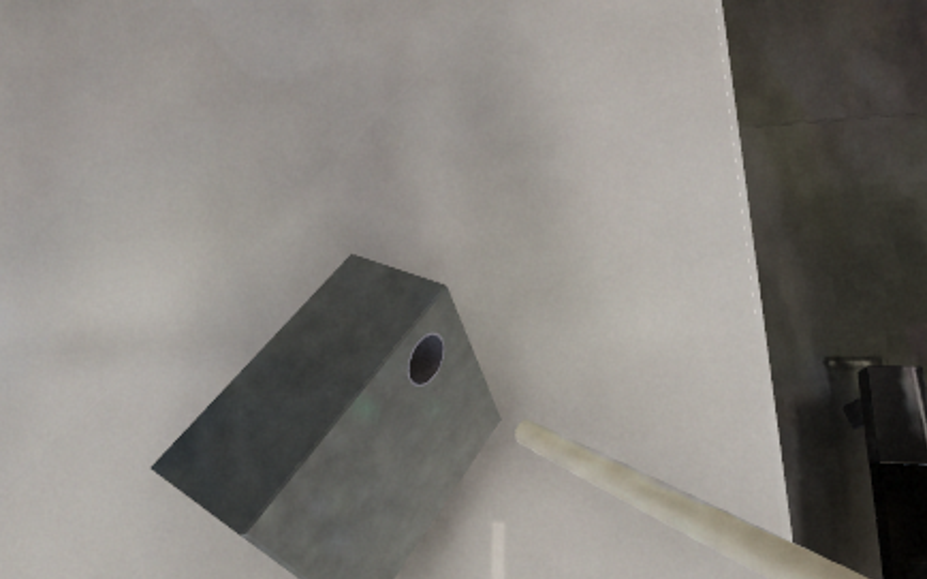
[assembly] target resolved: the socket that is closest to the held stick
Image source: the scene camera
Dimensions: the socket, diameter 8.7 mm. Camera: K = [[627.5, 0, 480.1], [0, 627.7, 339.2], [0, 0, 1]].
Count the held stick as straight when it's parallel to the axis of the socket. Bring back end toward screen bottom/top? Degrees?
Toward screen top, 2°

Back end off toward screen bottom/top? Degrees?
Toward screen bottom, 2°

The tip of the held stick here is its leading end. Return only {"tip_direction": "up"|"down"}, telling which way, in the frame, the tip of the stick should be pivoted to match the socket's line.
{"tip_direction": "down"}

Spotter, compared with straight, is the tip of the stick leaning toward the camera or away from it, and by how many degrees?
Away from the camera, 7°

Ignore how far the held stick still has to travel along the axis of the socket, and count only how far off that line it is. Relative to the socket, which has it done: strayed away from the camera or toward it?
toward

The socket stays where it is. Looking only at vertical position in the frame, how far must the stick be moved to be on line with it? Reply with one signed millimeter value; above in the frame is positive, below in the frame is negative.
+4.1 mm

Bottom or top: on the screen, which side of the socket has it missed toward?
bottom

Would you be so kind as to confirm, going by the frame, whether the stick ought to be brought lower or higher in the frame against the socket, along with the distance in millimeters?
Higher, 4.1 mm
